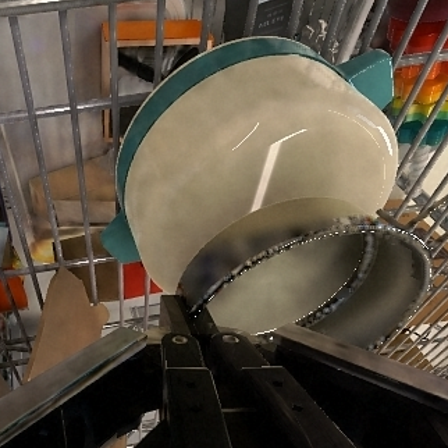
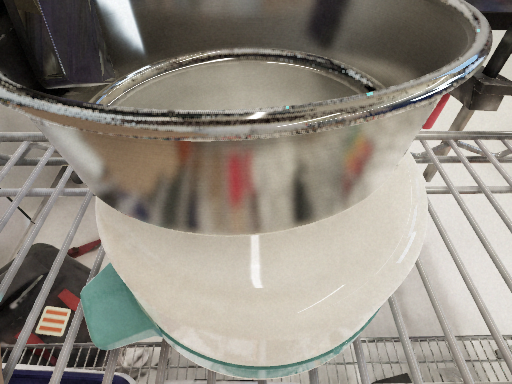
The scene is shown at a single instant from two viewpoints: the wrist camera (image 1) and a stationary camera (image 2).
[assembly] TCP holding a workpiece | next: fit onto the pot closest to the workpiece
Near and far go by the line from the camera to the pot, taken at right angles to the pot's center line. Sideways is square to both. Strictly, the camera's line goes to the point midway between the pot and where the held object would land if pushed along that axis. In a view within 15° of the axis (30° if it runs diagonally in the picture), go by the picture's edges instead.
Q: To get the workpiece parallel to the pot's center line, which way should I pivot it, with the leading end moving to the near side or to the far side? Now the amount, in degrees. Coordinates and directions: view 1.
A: near side, 5 degrees
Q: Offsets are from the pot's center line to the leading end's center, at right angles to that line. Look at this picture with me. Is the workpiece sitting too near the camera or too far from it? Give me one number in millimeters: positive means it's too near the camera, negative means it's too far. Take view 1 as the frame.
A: -1 mm
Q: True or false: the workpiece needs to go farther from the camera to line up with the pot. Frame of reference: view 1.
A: False
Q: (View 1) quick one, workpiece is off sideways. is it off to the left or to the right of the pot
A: to the left
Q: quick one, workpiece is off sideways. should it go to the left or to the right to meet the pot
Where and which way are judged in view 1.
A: to the right
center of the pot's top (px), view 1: (269, 236)
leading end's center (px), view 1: (269, 279)
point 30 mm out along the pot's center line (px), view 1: (299, 284)
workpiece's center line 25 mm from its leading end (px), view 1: (294, 321)
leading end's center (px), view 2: (241, 118)
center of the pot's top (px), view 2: (262, 154)
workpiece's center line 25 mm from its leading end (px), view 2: (235, 23)
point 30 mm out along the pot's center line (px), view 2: (266, 75)
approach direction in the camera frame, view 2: [-0.01, 0.64, 0.77]
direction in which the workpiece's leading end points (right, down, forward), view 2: [0.02, 0.71, 0.71]
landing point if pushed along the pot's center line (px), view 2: (242, 167)
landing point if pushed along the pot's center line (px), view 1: (251, 248)
